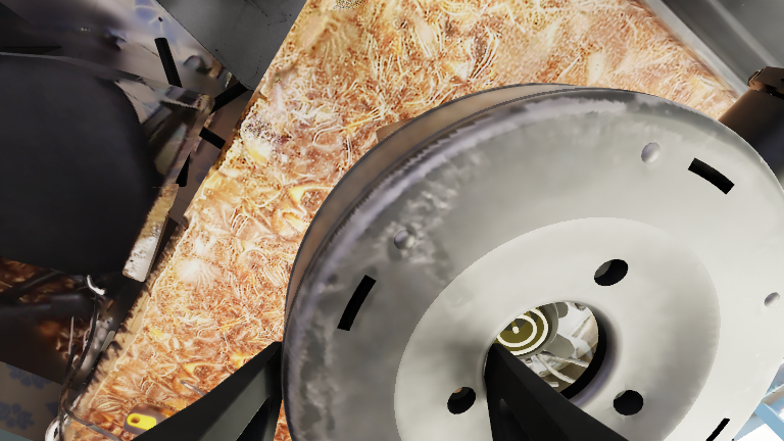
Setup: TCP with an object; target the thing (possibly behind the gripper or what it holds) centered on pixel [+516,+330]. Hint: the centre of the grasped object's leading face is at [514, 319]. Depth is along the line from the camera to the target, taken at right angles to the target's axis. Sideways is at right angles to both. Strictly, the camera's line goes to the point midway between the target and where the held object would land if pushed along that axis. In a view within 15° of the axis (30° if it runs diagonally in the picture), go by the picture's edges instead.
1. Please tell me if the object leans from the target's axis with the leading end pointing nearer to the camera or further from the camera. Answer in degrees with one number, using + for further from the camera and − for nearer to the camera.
2
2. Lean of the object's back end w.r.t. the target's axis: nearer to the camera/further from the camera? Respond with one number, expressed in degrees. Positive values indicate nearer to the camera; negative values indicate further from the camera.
2
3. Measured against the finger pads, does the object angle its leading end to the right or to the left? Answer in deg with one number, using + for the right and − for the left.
-9
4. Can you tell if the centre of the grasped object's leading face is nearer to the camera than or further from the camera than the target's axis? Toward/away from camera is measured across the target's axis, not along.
nearer
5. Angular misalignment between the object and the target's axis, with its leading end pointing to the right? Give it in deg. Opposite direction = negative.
-11
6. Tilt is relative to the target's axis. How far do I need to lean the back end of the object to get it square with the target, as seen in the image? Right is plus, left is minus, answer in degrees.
-11°
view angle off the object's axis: 42°
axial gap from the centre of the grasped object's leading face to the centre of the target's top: 17.3 mm
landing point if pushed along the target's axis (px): [501, 290]
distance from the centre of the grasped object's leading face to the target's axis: 21.5 mm
